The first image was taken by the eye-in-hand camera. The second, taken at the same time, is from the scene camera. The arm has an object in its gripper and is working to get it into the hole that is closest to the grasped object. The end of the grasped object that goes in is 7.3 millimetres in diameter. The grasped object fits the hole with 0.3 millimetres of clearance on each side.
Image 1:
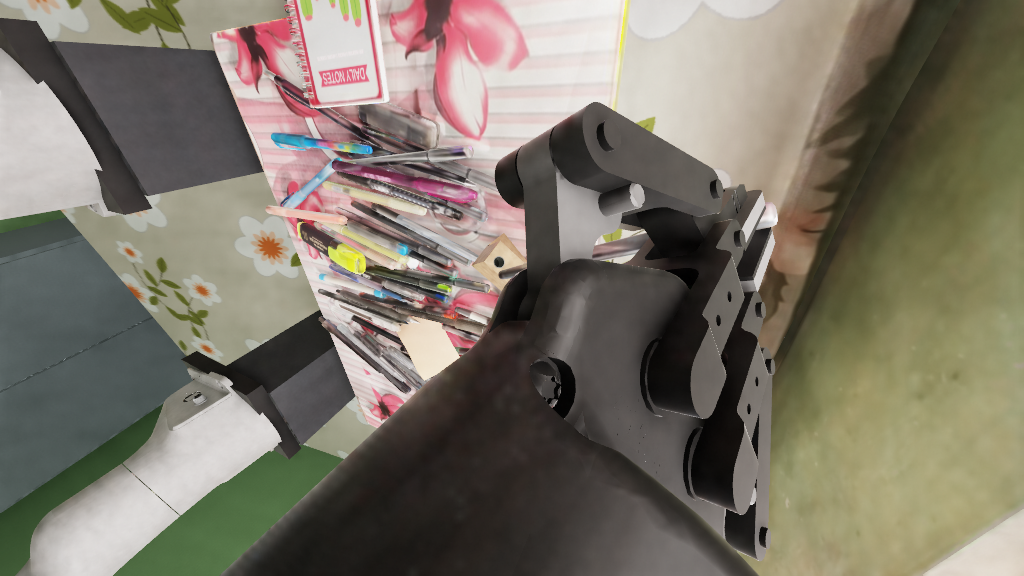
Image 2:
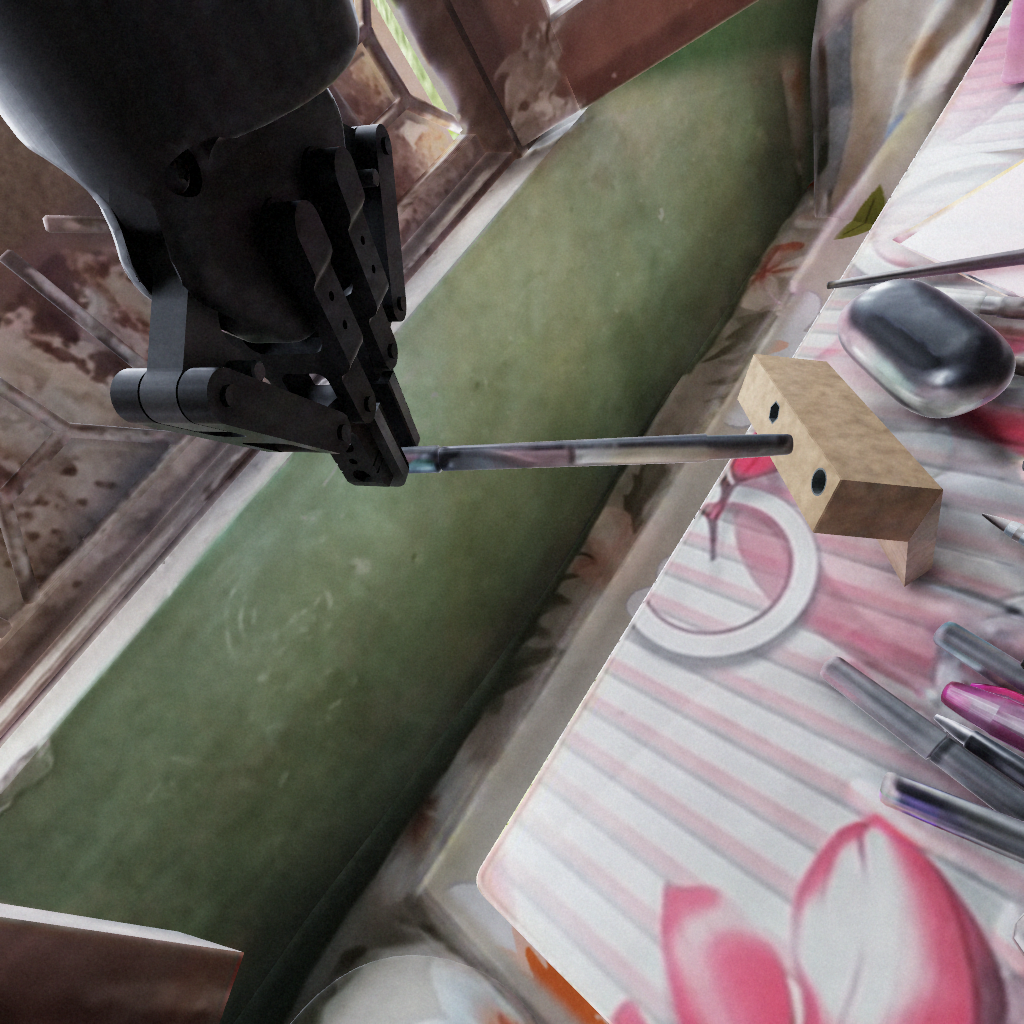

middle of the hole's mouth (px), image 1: [499, 262]
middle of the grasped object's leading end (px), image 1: [500, 275]
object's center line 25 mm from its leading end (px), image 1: [525, 269]
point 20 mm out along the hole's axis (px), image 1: [509, 259]
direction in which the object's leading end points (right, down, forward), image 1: [-0.68, 0.12, 0.72]
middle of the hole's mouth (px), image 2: [818, 481]
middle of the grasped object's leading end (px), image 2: [792, 444]
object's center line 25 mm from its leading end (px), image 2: [708, 447]
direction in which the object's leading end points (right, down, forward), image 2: [0.95, -0.01, -0.30]
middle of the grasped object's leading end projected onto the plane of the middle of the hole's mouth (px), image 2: [827, 447]
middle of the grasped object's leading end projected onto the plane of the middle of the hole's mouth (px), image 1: [495, 276]
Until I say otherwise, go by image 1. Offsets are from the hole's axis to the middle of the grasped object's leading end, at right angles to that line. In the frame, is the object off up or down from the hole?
down
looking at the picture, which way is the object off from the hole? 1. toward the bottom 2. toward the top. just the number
1
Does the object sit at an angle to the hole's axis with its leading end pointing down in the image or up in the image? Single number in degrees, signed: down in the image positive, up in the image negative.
+1.2
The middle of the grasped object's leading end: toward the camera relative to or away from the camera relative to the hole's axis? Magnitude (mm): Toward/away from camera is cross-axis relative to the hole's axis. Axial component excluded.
5.4 mm toward
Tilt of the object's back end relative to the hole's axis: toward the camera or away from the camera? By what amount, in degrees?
20.6° away
